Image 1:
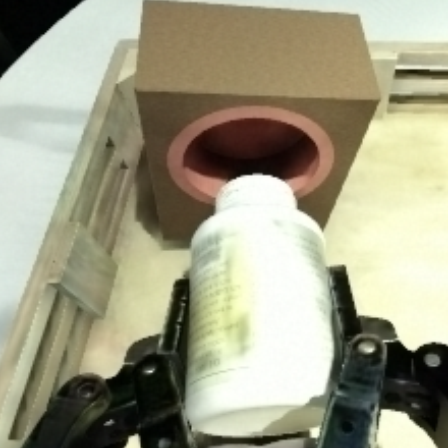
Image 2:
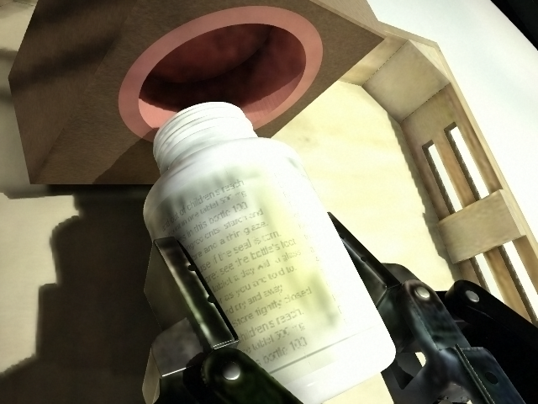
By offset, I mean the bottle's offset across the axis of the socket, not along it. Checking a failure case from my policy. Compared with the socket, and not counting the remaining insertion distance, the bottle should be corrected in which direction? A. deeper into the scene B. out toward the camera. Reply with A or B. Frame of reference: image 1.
B

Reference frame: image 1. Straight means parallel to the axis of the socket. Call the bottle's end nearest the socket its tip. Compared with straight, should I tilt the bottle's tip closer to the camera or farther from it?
Closer to the camera.

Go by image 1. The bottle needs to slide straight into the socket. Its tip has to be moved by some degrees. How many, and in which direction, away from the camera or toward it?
5 degrees, toward the camera.

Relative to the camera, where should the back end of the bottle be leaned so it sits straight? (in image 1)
Away from the camera
